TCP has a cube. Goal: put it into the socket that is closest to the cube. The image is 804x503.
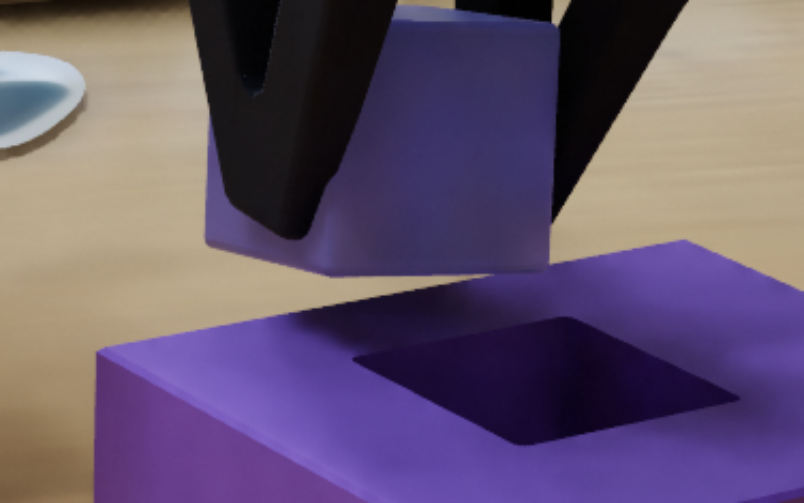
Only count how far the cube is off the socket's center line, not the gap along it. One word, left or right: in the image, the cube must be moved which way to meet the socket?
right

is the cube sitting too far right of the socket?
no

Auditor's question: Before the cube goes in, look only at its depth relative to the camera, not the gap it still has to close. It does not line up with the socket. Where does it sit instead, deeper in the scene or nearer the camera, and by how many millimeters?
Deeper in the scene, 21 mm

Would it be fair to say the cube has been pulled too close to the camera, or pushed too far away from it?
pushed

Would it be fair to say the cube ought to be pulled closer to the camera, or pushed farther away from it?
pulled

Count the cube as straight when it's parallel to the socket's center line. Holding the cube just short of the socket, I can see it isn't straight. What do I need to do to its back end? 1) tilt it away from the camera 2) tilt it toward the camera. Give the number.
2

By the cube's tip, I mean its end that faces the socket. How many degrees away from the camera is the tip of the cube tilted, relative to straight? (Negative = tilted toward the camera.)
-12°
